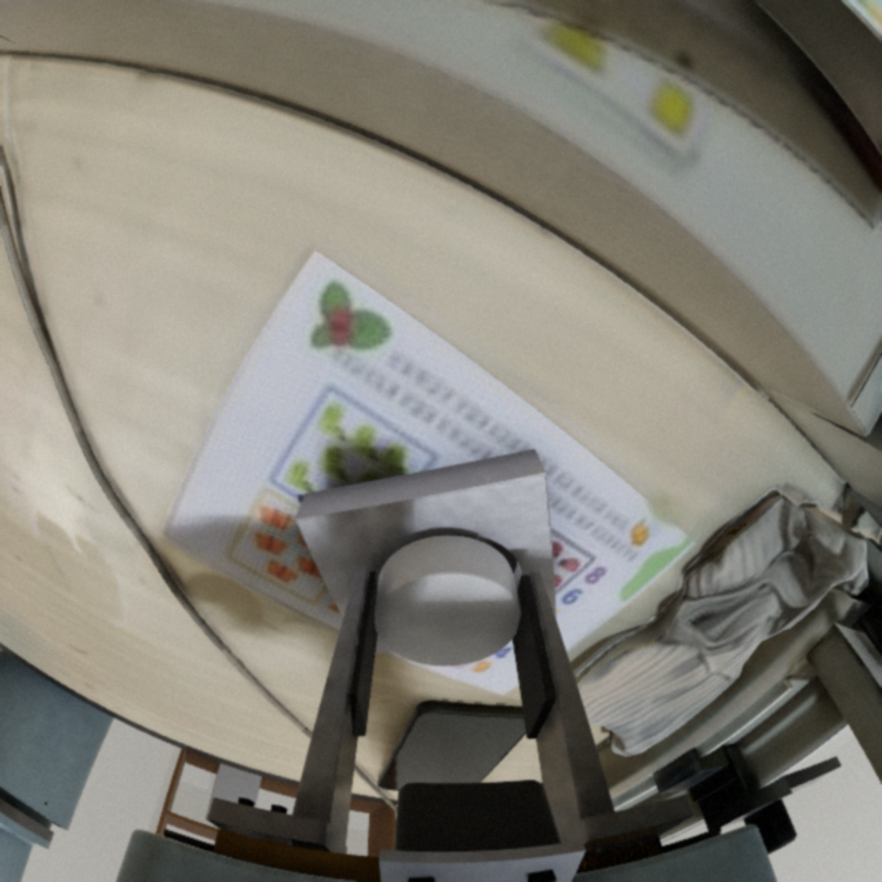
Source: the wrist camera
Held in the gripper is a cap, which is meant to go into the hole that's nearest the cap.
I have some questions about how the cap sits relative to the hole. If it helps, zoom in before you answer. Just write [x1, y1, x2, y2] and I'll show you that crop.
[270, 450, 530, 710]
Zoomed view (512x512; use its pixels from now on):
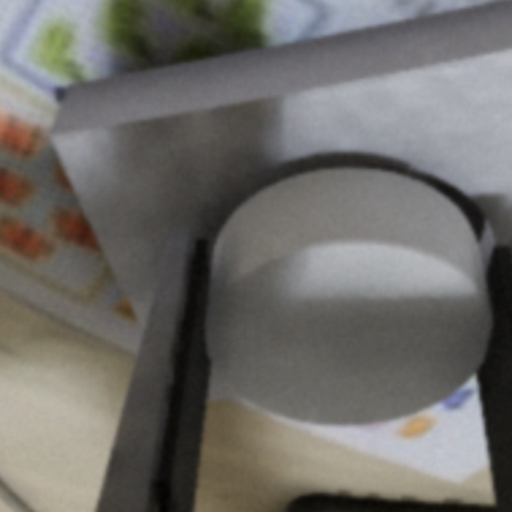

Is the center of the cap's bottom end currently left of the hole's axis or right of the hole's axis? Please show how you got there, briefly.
Leading end at (346, 271), hole at (363, 268)
Gap along the axis ≈ 5.4 mm
Pushed straight in, it lands at (345, 252)
Its miss has a component of 17.3 px left
Scale that way ≈ 4.93 px/mm
Offset = 17.3 / 4.93 = 3.5 mm
So: left

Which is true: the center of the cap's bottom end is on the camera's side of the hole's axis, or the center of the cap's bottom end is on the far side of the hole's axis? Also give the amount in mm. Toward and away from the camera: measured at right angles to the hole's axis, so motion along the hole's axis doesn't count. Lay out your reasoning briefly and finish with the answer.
Leading end at (346, 271), hole at (363, 268)
Gap along the axis ≈ 5.4 mm
Pushed straight in, it lands at (345, 252)
Its miss has a component of 17.5 px towards the camera
Scale that way ≈ 3.46 px/mm
Offset = 17.5 / 3.46 = 5.1 mm
So: 5.1 mm to the camera's side
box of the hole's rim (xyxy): [230, 165, 494, 352]
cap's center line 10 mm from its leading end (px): (348, 308)
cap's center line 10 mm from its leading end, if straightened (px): (348, 308)
